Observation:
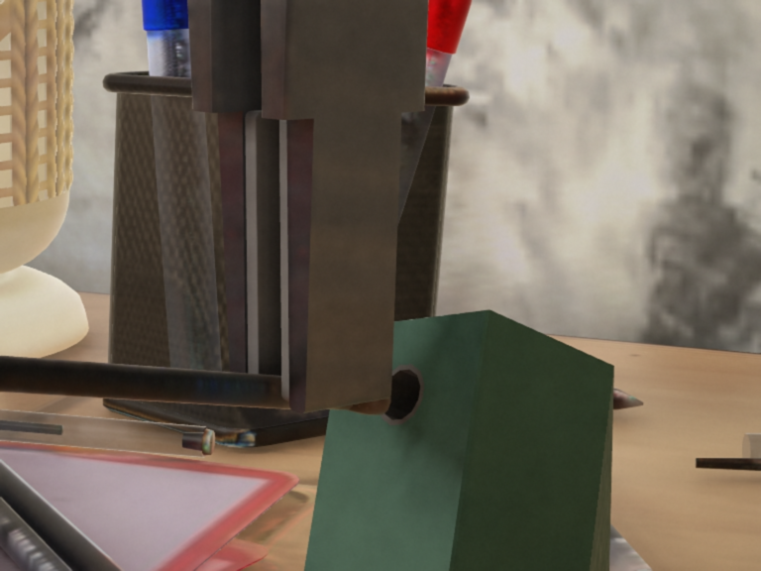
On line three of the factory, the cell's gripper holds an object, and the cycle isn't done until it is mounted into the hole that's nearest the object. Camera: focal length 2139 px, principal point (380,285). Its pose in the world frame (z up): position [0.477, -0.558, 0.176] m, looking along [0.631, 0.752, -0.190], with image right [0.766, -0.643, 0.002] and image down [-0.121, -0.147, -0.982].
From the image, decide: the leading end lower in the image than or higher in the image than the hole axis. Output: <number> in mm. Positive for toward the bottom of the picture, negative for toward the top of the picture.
+2.0
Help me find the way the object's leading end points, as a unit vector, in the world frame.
[0.98, -0.01, -0.20]
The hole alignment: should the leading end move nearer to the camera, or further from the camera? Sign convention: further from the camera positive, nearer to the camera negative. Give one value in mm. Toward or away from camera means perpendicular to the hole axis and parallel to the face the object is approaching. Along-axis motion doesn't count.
-0.3
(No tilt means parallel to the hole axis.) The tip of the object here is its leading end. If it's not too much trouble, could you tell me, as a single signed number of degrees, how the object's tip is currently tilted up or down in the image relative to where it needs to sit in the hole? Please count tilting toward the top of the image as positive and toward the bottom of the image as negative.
+13°
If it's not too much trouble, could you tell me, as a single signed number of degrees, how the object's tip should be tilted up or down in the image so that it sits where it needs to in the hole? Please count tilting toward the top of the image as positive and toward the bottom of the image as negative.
-13°
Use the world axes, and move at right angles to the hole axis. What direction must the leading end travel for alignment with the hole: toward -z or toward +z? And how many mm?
+z, 1.8 mm
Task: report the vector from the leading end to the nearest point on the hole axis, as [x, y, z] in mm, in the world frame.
[0.8, -0.4, 1.8]
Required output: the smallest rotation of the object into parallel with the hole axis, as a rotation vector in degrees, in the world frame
[0, 13, 0]
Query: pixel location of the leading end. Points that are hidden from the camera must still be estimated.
(380,398)
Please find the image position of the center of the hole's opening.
(400,394)
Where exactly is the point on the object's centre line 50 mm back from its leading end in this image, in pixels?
(147,383)
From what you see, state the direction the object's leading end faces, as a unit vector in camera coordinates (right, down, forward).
[0.76, 0.08, 0.65]
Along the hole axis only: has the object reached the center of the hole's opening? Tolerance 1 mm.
No
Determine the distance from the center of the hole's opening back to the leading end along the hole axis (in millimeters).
4.0 mm
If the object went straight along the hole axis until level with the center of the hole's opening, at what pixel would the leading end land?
(395,404)
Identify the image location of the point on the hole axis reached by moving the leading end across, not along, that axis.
(385,388)
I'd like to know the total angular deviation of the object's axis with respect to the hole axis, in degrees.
13°
